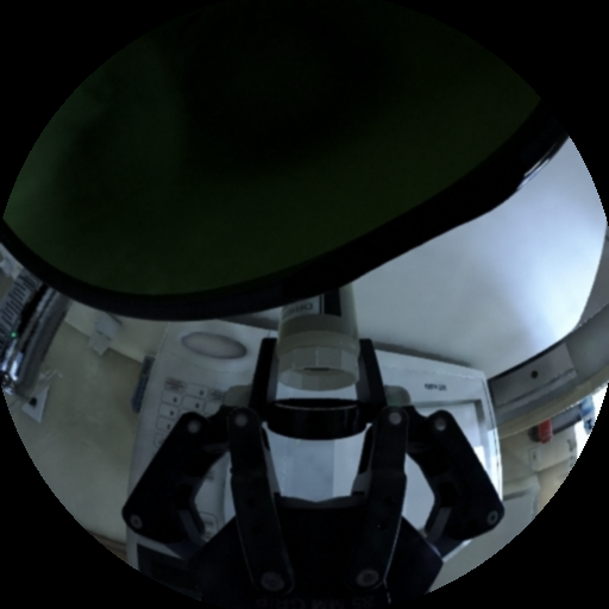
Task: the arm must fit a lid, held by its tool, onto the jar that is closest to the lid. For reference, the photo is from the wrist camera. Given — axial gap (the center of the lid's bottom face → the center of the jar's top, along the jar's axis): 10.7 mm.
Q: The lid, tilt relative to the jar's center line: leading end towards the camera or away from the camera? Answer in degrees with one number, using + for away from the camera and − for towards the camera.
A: -19
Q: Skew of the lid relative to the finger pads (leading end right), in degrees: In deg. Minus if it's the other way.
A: 0
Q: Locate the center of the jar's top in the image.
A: (318, 380)
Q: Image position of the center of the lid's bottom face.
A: (317, 402)
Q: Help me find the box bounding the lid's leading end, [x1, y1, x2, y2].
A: [267, 397, 367, 409]
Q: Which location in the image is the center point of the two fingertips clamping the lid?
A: (316, 346)
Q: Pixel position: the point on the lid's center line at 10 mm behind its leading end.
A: (316, 423)
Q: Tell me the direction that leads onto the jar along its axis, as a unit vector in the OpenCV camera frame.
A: [0.04, -0.79, 0.62]
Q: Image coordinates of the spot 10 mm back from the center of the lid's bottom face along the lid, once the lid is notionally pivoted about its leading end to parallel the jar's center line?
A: (316, 423)
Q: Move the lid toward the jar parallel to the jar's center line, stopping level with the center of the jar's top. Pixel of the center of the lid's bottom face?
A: (317, 380)
